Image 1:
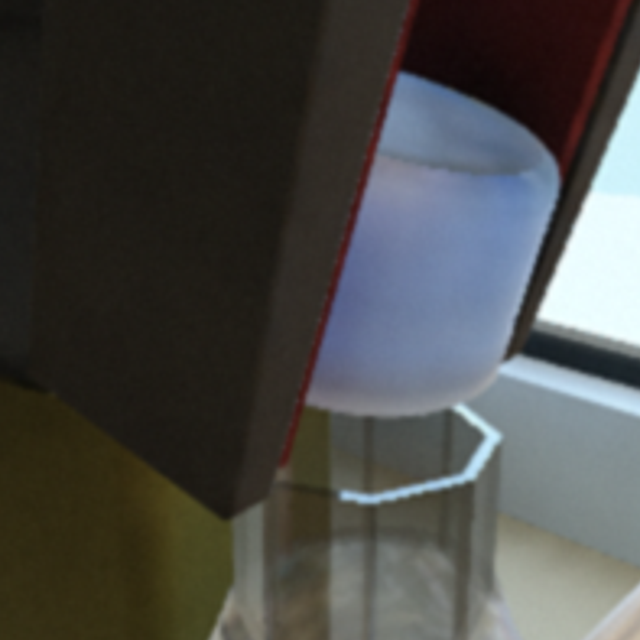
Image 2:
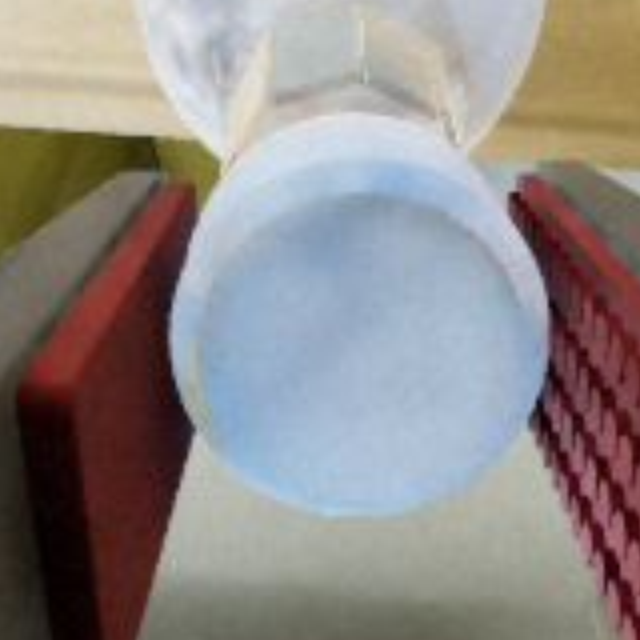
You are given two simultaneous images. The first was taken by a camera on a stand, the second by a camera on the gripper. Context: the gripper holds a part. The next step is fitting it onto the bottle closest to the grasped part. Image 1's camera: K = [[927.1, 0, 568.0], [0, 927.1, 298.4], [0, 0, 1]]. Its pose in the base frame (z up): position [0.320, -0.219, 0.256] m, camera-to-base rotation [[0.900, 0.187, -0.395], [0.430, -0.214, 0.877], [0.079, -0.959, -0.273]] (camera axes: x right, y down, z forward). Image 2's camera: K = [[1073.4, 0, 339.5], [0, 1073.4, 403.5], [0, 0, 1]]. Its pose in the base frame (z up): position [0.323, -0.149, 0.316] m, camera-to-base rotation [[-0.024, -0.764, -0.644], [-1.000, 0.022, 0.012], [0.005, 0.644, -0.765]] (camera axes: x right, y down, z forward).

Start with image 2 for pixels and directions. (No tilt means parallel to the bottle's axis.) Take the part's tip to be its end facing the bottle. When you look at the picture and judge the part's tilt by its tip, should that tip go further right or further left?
The tip should go further right.
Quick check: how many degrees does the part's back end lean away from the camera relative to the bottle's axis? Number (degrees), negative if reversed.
-17
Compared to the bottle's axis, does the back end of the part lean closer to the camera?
Yes
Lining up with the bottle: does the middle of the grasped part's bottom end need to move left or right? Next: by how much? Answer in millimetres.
0 mm
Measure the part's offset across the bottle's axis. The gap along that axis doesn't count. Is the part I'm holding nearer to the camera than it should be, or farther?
It's farther than it should be.
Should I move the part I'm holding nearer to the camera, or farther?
I should move it nearer.
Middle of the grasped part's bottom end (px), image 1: (342, 324)
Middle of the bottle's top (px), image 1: (369, 437)
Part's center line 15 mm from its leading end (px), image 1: (380, 187)
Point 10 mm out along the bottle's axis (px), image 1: (372, 343)
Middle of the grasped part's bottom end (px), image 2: (352, 277)
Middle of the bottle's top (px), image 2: (347, 191)
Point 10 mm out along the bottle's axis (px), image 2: (348, 241)
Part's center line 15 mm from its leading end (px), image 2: (358, 326)
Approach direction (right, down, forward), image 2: [0.00, -0.64, 0.76]
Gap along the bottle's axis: 11 mm
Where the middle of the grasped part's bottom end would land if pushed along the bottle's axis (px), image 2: (350, 218)
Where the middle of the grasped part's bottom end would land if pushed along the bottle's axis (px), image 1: (341, 430)
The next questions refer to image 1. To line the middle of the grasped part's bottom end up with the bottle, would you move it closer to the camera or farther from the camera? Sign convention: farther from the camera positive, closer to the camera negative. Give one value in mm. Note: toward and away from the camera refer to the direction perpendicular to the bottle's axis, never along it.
-2
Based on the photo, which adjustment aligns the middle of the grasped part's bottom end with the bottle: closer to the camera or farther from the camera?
Closer
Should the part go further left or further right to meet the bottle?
right
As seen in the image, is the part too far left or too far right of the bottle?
Too far left
